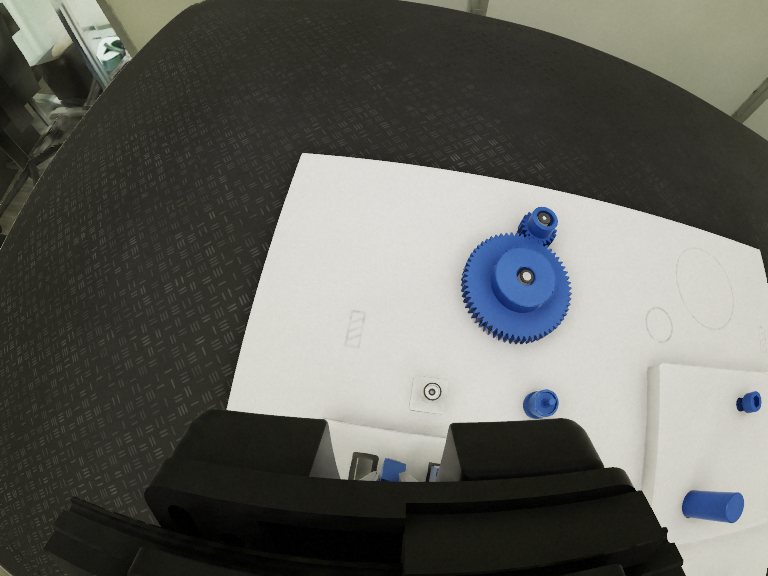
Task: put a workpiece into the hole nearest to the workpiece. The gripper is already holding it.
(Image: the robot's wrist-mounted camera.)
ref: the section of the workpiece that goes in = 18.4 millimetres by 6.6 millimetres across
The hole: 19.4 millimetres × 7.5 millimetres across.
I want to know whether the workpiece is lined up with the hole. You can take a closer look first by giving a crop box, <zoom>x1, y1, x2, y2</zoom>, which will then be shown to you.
<zoom>320, 410, 440, 530</zoom>
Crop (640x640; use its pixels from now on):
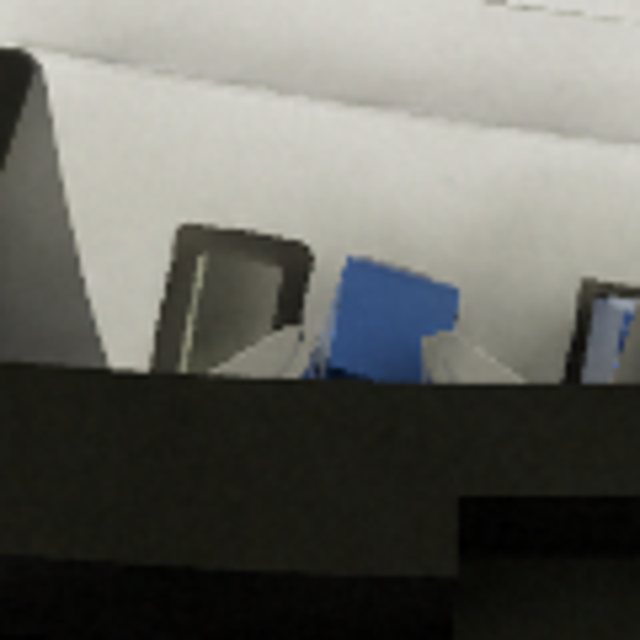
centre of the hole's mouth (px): [222, 365]
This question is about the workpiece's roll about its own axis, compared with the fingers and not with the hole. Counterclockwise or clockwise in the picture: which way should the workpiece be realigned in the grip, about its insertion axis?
counterclockwise
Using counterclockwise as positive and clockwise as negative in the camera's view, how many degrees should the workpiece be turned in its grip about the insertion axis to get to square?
+16°
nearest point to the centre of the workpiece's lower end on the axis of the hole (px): [221, 367]
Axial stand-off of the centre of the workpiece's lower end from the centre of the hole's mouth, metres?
Unclear when looking along the axis: roughly 0.0000 to 0.0050 m. A side view would settle it.
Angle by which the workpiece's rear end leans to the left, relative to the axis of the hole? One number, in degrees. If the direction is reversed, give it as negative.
0
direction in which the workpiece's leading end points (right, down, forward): [0.01, 0.25, 0.97]
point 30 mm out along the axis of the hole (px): [199, 409]
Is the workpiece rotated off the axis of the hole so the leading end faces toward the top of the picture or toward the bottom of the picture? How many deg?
7° up
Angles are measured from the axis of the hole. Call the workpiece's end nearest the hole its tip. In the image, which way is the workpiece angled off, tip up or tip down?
Tip up
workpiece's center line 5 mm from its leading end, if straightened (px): [364, 367]
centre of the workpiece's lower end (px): [363, 361]
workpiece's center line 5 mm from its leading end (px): [363, 374]
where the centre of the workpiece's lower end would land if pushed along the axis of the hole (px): [363, 359]
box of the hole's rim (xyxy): [161, 251, 284, 477]
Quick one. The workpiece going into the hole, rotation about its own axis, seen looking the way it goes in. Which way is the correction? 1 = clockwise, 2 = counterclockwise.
2
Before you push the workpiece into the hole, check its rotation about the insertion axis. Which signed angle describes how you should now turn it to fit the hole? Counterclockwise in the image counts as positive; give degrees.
+8°
